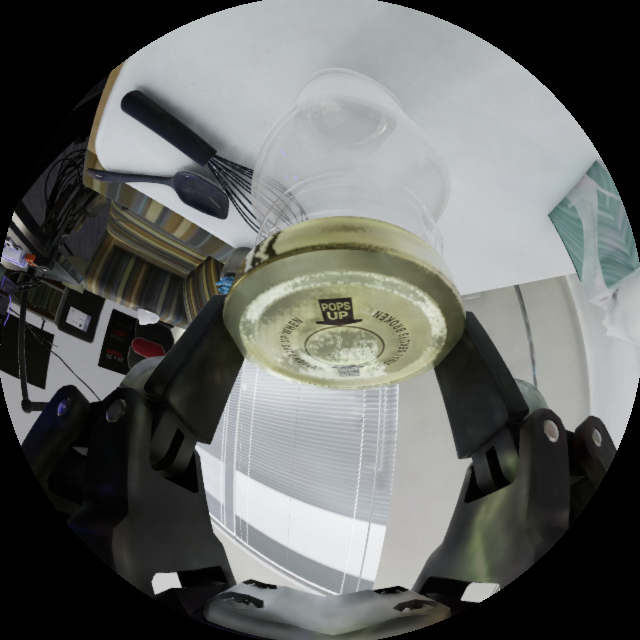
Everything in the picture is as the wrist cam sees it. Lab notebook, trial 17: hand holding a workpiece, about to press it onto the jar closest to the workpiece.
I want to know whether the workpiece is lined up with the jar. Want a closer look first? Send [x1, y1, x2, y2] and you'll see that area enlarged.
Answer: [180, 60, 560, 440]
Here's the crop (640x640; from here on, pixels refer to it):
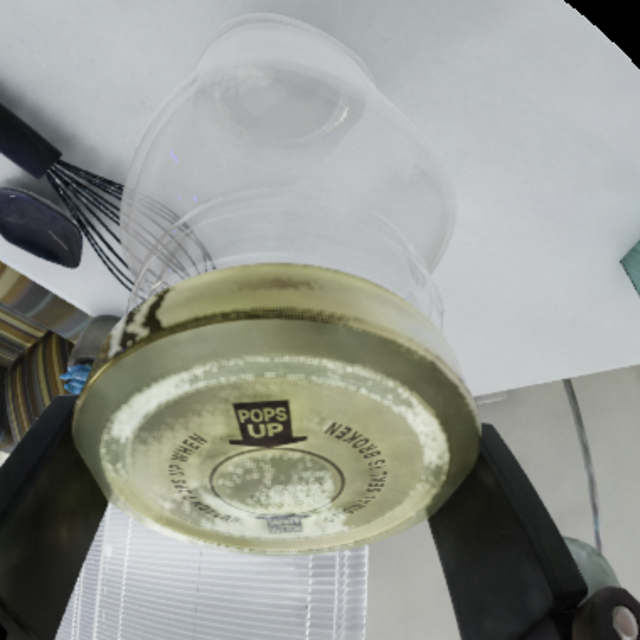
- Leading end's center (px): (276, 435)
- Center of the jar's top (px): (284, 371)
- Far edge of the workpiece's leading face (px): (275, 516)
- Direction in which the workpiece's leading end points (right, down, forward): [0.08, -0.80, 0.60]
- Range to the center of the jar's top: 7.2 cm
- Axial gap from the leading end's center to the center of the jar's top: 13.1 mm
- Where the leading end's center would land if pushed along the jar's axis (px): (277, 371)
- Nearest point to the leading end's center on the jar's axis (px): (283, 435)

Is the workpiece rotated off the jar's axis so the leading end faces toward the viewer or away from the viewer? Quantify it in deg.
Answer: Away, 16°

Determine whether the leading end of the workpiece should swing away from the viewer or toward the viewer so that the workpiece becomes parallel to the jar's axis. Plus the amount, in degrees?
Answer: Toward, 16°

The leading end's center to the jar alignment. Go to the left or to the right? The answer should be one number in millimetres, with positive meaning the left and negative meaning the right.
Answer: -1.3

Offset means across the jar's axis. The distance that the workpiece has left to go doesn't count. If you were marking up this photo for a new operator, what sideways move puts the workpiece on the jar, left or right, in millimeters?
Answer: Right, 1.3 mm
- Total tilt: 16°
